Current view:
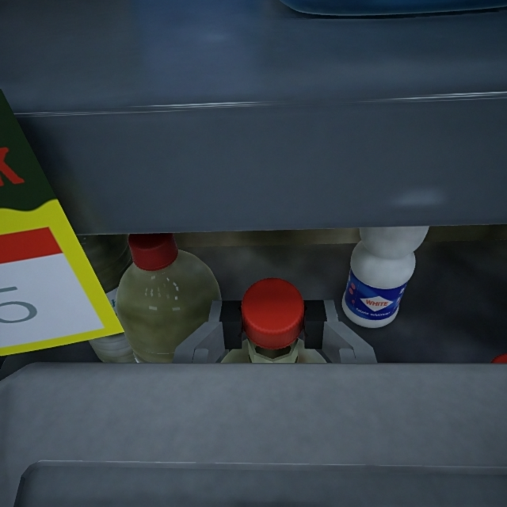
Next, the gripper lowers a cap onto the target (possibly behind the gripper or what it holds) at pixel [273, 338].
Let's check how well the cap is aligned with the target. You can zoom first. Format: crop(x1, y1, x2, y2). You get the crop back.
crop(230, 270, 340, 380)
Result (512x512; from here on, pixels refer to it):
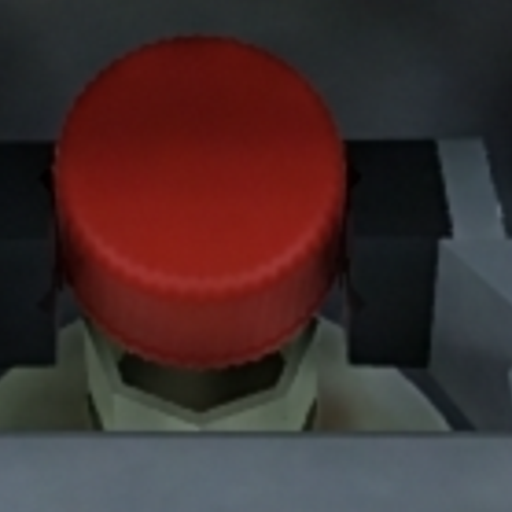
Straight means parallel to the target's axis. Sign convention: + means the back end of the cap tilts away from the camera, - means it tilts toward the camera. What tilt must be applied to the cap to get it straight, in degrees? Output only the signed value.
+13
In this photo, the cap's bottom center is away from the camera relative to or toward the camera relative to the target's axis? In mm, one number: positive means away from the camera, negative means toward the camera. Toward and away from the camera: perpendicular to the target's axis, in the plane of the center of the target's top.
6.7
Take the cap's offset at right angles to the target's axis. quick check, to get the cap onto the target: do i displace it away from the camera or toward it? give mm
toward the camera, 6.7 mm
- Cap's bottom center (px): [199, 231]
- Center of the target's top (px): [201, 320]
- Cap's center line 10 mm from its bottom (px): [199, 193]
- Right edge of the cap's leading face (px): [344, 230]
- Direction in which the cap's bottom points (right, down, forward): [0.05, 0.54, 0.84]
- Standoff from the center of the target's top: 6.8 mm
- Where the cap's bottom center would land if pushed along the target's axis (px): [200, 267]
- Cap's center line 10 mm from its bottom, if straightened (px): [198, 174]
